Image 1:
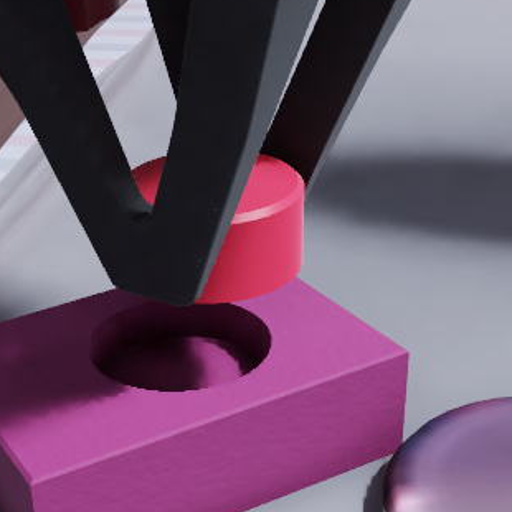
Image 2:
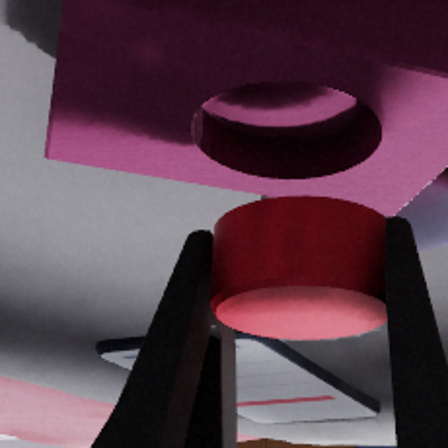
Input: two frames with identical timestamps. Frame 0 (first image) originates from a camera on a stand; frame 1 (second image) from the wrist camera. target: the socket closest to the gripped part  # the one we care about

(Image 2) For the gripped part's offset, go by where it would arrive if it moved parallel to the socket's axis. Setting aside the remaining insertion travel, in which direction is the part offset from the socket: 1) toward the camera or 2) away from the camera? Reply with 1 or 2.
2
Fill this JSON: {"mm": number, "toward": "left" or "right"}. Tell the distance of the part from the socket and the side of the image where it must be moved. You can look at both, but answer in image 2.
{"mm": 3, "toward": "left"}
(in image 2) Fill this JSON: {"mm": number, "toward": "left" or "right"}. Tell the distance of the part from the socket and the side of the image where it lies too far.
{"mm": 3, "toward": "right"}
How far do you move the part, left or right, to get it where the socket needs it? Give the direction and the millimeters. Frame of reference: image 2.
3 mm left
